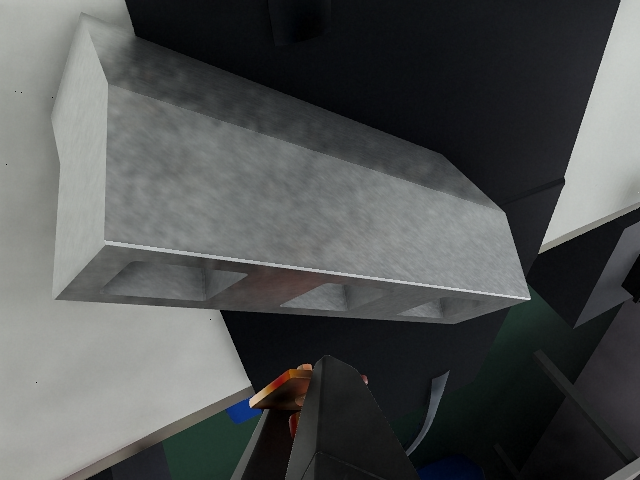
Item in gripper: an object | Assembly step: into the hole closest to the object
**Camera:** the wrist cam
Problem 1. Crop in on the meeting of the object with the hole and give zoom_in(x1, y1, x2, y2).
zoom_in(150, 160, 470, 480)
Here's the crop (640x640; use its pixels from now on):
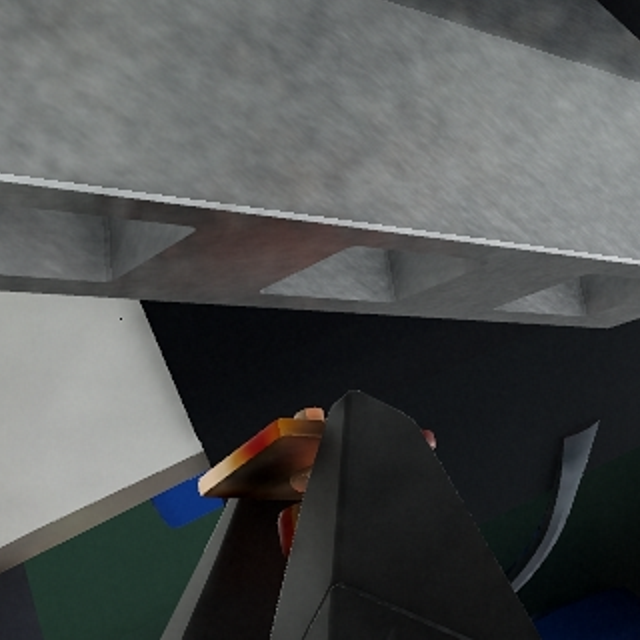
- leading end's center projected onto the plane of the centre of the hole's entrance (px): (293, 288)
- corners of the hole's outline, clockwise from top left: (255, 292), (352, 245), (493, 261), (393, 302)
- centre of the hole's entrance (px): (375, 277)
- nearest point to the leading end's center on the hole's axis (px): (394, 401)

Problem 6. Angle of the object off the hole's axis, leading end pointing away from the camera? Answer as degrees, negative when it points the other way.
+13

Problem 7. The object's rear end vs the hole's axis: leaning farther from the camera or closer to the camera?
closer
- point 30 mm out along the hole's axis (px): (409, 502)
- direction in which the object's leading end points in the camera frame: [-0.20, -0.79, 0.57]

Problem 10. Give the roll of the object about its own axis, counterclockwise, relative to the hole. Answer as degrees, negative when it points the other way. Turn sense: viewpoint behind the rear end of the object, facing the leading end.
+1

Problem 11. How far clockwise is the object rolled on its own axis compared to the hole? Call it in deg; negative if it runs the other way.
-1
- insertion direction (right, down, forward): [-0.14, -0.92, 0.37]
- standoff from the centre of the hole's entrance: 17 mm
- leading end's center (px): (308, 413)
